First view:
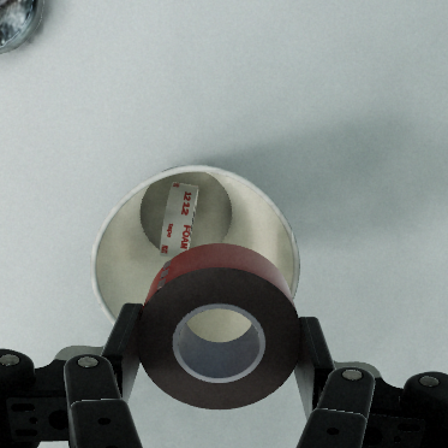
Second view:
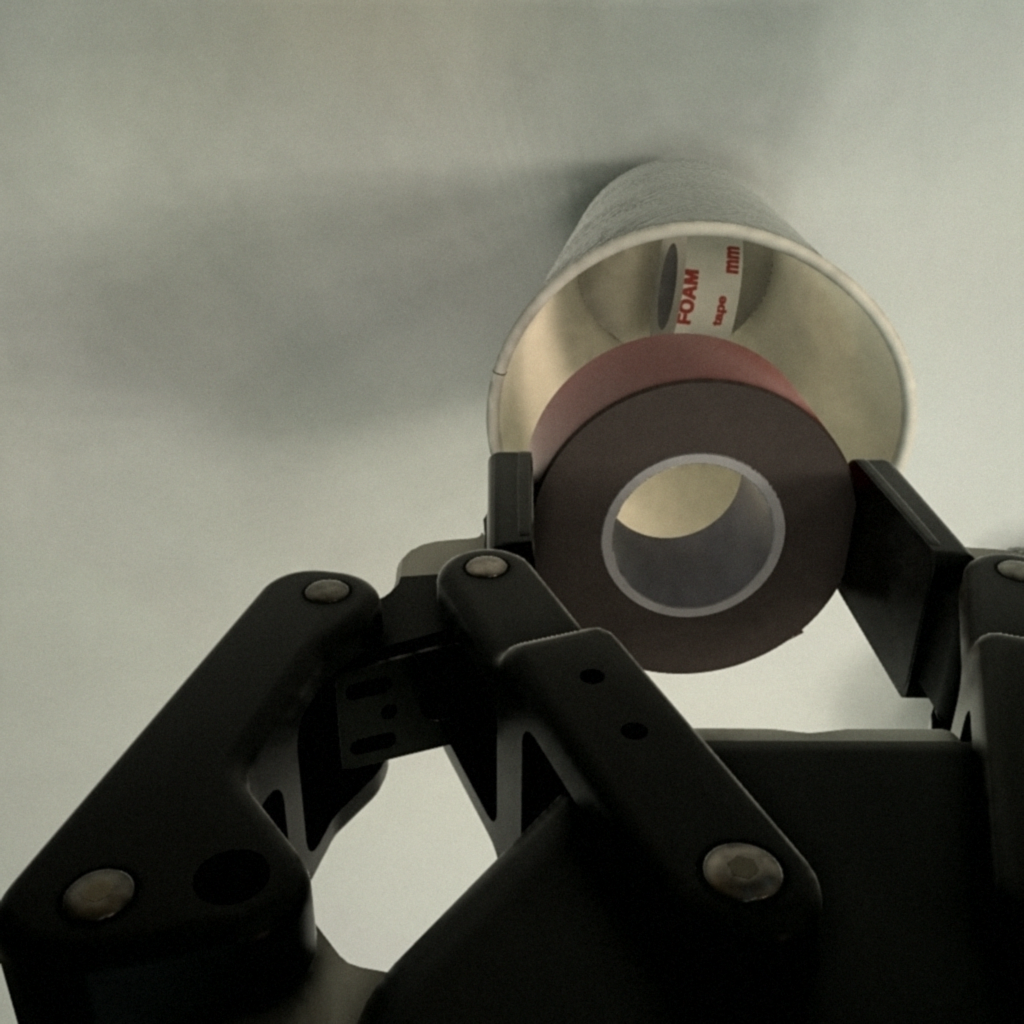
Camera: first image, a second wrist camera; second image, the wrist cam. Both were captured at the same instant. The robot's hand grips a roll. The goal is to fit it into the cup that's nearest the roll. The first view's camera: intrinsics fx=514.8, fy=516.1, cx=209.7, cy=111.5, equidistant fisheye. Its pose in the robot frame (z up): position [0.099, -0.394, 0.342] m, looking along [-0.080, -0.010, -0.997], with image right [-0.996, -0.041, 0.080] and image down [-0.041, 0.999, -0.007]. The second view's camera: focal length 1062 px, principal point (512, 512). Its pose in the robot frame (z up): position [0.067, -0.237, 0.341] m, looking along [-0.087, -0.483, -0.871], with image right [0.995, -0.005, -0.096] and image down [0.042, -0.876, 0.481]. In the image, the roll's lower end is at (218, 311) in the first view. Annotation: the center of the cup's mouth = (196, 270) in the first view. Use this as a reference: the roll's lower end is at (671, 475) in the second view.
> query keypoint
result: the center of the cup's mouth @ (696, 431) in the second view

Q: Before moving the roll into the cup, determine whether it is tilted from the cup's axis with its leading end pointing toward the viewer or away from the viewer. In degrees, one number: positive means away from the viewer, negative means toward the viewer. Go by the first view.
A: -2
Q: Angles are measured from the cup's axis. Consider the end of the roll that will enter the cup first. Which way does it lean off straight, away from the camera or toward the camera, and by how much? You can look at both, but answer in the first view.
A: Toward the camera, 2°
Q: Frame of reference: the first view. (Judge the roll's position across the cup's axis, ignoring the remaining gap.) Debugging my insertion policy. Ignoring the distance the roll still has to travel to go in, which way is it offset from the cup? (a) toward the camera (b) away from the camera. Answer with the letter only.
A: b
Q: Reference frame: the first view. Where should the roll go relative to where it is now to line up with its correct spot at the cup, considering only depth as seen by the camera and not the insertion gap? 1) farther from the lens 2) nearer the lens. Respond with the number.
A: 2
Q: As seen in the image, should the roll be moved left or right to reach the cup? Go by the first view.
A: Left
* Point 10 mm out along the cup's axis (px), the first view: (197, 278)
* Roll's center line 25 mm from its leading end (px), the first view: (218, 343)
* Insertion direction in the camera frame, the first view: [-0.08, 0.01, 1.00]
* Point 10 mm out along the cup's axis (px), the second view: (698, 452)
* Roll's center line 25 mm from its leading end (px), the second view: (693, 537)
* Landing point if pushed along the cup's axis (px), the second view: (666, 406)
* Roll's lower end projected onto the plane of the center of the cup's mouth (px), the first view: (211, 283)
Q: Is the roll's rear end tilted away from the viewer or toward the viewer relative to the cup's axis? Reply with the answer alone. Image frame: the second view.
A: Toward
